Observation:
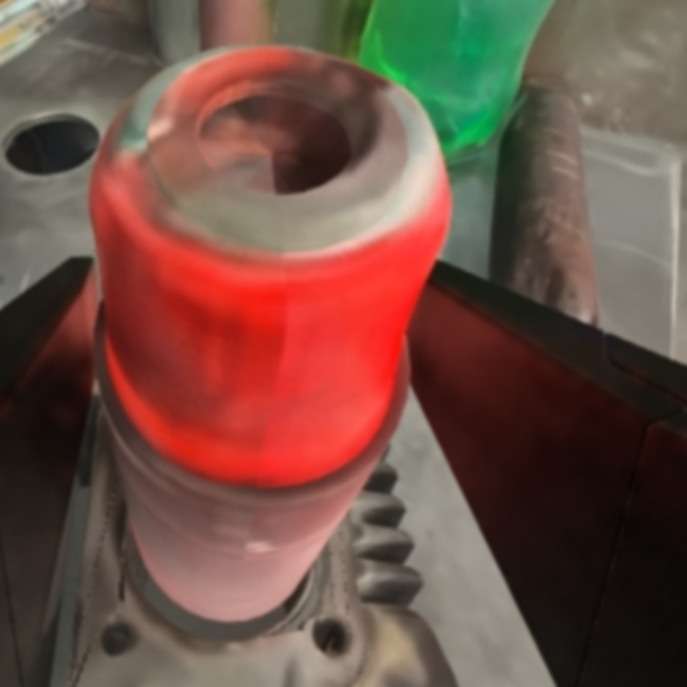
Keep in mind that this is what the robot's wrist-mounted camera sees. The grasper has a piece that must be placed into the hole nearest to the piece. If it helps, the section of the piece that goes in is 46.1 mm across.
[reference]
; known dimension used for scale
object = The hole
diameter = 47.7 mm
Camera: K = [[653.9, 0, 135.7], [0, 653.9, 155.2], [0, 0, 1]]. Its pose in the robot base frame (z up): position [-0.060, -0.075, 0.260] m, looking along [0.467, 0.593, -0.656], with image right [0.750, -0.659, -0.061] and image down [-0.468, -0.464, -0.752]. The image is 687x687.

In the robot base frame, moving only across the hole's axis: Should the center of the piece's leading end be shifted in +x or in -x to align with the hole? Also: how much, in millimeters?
-x, 2.2 mm
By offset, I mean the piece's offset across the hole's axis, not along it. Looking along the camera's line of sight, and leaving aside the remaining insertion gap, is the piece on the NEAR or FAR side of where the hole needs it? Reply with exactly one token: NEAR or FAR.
FAR
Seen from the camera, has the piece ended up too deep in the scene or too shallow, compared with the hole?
Too deep
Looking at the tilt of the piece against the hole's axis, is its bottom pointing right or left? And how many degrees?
left, 1 degree
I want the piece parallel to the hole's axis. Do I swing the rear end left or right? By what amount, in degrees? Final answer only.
left, 1 degree
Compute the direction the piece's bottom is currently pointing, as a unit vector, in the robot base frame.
[0.07, 0.08, -0.99]
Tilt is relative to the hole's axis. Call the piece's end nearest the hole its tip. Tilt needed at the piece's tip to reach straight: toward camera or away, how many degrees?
Toward, 6°
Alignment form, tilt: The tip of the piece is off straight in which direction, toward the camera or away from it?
The tip is off straight by 6° away from the camera.
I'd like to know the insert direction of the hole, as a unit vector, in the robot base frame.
[0.00, 0.00, -1.00]
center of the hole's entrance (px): (217, 530)
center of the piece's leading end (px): (222, 512)
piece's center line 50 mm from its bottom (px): (232, 443)
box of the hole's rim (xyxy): [127, 440, 310, 639]
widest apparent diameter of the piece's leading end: 201 px
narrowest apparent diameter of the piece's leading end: 177 px
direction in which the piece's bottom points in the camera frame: [0.06, 0.68, 0.73]
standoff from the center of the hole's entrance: 6.2 mm
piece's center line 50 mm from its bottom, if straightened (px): (228, 418)
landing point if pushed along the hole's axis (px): (221, 522)
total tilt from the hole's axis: 6 degrees
